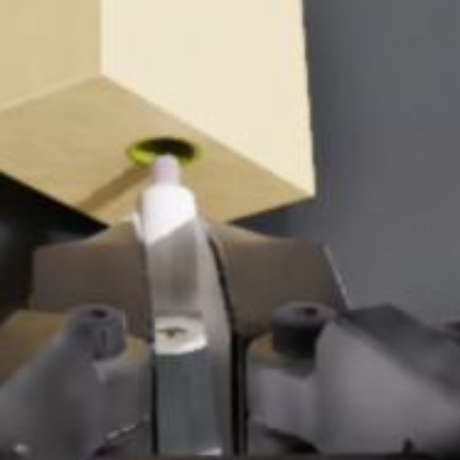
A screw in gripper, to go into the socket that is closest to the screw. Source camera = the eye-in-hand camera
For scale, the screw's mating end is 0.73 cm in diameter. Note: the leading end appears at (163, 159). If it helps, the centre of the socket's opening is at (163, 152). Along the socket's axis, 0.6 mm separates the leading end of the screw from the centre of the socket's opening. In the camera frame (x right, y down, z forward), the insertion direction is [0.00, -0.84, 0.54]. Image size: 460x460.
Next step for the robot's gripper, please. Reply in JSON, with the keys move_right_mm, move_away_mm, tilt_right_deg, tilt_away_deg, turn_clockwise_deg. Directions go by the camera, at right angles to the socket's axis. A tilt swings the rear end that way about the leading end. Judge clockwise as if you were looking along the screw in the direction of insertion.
{"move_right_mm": 0.1, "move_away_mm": -0.7, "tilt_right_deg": -1, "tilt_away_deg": 3, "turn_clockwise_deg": 0}
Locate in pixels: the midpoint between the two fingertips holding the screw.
(165, 228)
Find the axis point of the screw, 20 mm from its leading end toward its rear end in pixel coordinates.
(169, 309)
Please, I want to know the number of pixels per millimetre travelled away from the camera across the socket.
3.4
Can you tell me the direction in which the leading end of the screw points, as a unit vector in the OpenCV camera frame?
[-0.01, -0.81, 0.58]
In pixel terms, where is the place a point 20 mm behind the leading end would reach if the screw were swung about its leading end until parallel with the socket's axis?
(167, 313)
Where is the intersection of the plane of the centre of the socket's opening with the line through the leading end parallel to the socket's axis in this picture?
(163, 154)
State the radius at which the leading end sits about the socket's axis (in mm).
0.7 mm
